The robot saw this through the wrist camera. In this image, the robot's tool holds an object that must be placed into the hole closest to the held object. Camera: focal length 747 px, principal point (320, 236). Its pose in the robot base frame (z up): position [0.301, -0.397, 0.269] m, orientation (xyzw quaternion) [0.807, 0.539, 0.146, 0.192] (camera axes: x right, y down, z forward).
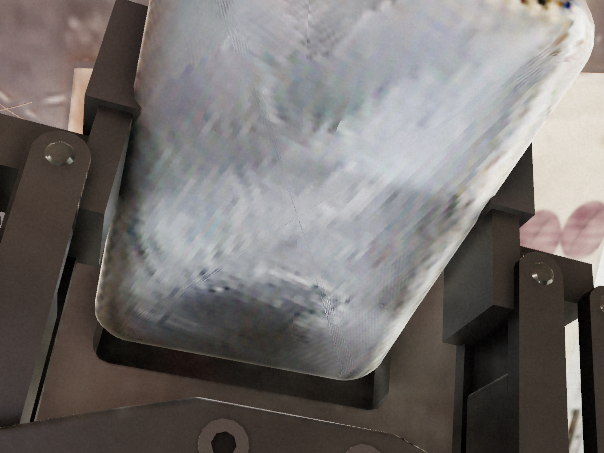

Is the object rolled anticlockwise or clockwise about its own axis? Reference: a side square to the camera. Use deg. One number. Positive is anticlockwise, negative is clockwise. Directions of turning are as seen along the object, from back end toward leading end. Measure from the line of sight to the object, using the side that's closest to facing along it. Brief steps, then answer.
Across its leading end, its midline runs from (120, 299) to (355, 342)
Square to the camera, that would run from (126, 283) to (354, 359)
So it's rolled about 10° anticlockwise
Final answer: 10
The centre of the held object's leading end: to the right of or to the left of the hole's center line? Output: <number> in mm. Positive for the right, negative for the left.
-2.1
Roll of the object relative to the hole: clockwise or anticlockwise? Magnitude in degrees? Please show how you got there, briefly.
Across its leading end, its midline runs from (120, 299) to (355, 342)
Matched to the hole, that would run from (121, 296) to (355, 345)
So it's rolled about 1° anticlockwise
Final answer: 1° anticlockwise
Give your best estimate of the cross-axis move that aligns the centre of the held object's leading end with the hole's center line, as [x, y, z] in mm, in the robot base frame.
[0.7, 2.4, -1.5]
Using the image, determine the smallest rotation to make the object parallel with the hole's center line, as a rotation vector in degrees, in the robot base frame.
[8, 9, 1]
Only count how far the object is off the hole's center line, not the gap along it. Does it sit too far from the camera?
No.
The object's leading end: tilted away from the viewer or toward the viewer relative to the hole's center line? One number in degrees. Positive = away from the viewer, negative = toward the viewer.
-12
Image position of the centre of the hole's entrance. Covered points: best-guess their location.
(252, 323)
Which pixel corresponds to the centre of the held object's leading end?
(241, 321)
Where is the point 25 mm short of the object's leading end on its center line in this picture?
(272, 231)
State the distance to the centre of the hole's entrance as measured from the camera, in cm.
14.5 cm
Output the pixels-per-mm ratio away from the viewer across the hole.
4.7
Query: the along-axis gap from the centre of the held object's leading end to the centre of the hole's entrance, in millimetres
3.3
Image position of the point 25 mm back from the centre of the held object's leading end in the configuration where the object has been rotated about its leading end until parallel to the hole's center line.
(264, 256)
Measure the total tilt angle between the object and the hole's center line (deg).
12
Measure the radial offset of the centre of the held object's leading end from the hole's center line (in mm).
2.9
